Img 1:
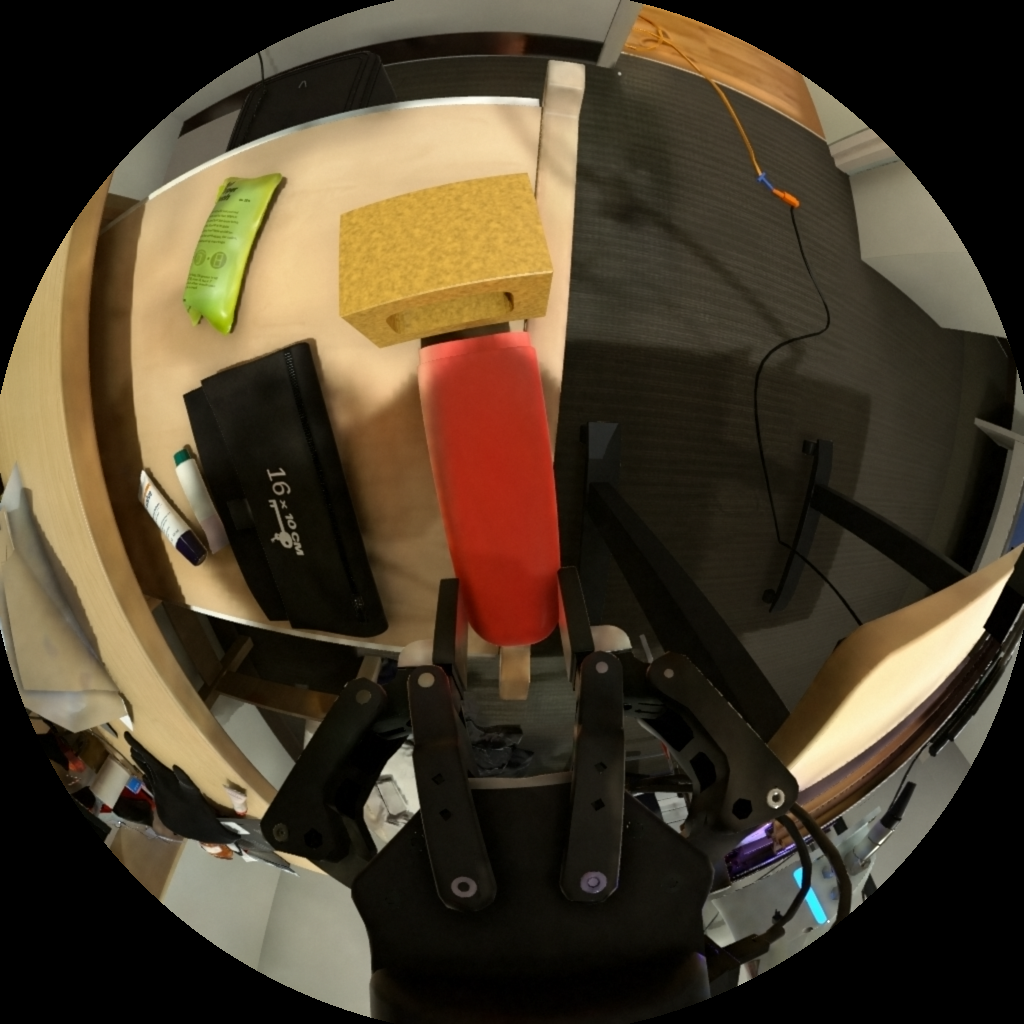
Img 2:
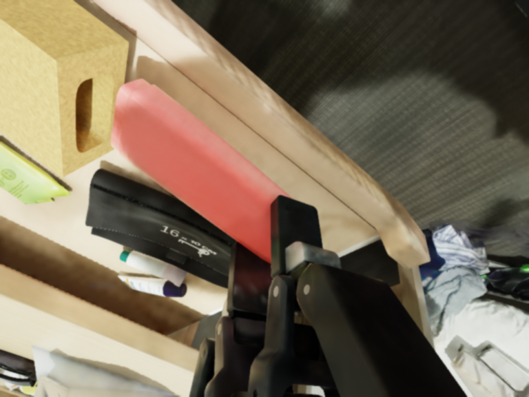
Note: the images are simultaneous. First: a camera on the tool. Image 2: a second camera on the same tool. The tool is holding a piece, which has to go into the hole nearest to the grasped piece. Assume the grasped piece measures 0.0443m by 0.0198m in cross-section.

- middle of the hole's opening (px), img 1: x=450, y=313
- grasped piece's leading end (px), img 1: x=474, y=345
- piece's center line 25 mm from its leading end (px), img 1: x=483, y=408
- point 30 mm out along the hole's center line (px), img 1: x=461, y=388
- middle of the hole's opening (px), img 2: x=94, y=116
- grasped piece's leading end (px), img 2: x=126, y=114
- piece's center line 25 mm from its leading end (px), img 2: x=165, y=144
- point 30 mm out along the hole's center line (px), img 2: x=141, y=151
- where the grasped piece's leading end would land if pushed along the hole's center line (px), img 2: x=108, y=101
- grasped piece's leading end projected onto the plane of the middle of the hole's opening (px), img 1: x=470, y=318

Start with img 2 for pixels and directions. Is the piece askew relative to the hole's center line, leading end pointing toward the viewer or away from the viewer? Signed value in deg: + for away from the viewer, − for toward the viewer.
-0.1

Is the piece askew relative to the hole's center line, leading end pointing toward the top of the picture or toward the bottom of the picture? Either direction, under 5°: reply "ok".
ok

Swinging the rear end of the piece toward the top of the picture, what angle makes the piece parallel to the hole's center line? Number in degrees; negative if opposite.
0.5

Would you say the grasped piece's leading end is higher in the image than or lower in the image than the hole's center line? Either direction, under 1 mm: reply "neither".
higher

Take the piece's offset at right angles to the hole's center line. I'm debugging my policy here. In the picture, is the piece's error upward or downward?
Upward

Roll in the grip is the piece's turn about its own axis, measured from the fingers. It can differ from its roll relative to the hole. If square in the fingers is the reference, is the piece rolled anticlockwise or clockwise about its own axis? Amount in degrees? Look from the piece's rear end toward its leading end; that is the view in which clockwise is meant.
1.1° anticlockwise

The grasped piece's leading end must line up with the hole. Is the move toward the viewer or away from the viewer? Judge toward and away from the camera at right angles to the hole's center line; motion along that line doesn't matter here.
toward

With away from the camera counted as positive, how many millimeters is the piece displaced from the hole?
0.8 mm

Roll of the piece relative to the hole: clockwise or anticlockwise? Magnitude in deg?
0.5° clockwise

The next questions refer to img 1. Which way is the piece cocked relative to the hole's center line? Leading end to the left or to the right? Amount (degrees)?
0.4° right

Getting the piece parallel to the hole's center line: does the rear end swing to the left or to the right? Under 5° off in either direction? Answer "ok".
ok
